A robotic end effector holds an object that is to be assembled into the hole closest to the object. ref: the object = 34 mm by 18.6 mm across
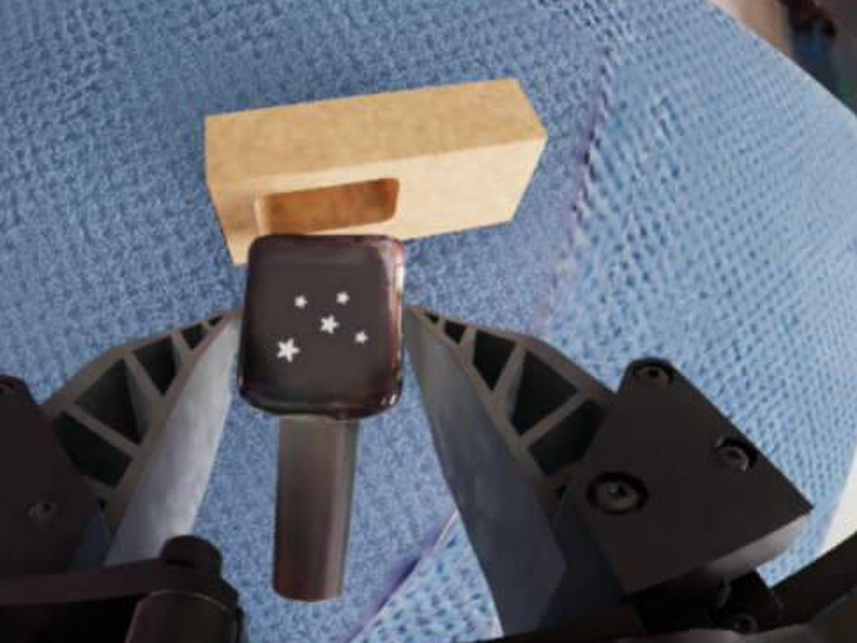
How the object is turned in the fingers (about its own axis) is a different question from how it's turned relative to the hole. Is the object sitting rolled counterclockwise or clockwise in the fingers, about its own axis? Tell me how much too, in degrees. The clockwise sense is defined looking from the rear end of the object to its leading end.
8 degrees counterclockwise
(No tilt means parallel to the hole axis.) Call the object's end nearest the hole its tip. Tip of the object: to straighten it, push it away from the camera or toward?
Away
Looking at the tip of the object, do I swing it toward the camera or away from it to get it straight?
Away
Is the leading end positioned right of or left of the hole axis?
left
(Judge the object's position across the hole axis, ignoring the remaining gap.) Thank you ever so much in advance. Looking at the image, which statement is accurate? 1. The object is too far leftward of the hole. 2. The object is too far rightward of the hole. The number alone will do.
1
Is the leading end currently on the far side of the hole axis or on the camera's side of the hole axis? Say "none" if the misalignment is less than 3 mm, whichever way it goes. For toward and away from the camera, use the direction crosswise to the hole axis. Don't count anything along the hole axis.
camera's side
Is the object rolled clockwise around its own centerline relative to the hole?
no
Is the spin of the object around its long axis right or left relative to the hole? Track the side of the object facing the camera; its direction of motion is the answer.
left
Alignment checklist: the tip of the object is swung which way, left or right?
right
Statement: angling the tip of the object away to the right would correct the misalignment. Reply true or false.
false
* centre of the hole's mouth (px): (328, 209)
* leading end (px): (329, 245)
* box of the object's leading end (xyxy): [248, 232, 402, 255]
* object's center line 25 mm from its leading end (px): (323, 356)
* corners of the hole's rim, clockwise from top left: (252, 196), (401, 175), (393, 220), (261, 239)
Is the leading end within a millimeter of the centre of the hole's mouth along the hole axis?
no
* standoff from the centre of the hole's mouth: 12 mm
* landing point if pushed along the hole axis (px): (320, 200)
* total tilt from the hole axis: 18 degrees
